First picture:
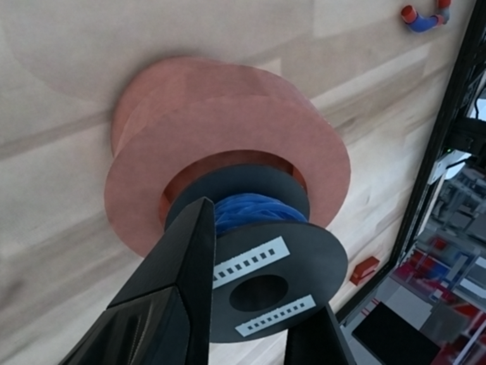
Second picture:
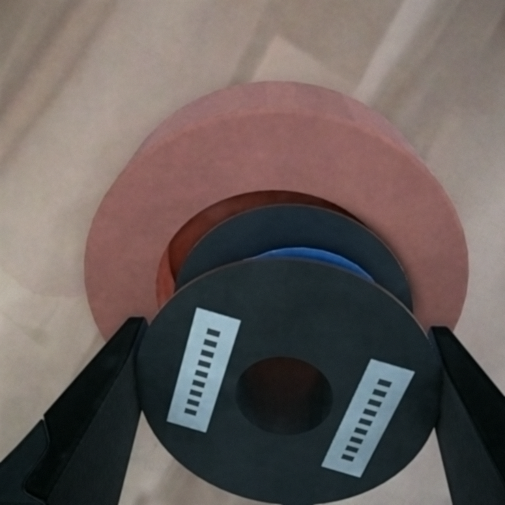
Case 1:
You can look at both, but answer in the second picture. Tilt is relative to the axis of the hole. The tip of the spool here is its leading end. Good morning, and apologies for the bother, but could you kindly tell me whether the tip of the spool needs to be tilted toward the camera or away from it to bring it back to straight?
Toward
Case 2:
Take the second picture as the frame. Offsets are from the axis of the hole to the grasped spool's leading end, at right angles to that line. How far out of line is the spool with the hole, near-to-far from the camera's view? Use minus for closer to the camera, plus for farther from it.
+2.5 mm
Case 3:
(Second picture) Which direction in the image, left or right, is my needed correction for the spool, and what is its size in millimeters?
Left, 4.9 mm
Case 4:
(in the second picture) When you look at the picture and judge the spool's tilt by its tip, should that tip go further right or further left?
The tip should go further left.
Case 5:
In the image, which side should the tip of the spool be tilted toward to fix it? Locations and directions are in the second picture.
Left
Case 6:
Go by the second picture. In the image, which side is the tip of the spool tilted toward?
Right
